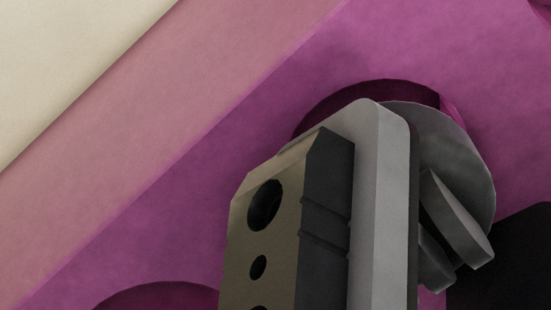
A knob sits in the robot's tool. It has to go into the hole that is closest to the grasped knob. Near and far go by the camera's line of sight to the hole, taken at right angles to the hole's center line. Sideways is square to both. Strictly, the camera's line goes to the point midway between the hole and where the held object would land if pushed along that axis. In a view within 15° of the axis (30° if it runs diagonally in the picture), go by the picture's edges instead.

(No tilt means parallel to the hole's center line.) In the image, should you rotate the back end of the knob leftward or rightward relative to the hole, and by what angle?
Rightward, 3°
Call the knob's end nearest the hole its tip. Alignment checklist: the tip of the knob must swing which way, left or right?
left
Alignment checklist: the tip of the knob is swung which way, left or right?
right
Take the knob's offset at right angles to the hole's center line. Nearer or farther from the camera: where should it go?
farther
